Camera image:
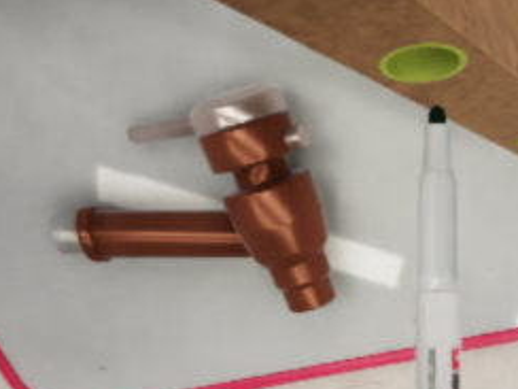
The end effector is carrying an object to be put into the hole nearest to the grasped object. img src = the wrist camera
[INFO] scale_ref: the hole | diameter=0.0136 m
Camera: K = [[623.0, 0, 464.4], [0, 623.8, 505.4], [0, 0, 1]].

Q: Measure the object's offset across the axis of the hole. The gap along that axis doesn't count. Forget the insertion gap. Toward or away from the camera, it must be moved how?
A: Toward the camera
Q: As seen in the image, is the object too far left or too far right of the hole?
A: Too far right
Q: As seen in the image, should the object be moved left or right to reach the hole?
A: Left
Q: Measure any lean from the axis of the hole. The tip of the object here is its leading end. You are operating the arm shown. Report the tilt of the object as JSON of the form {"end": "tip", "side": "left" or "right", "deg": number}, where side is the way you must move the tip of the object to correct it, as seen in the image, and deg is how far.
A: {"end": "tip", "side": "left", "deg": 5.3}
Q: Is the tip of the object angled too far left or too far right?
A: Too far right
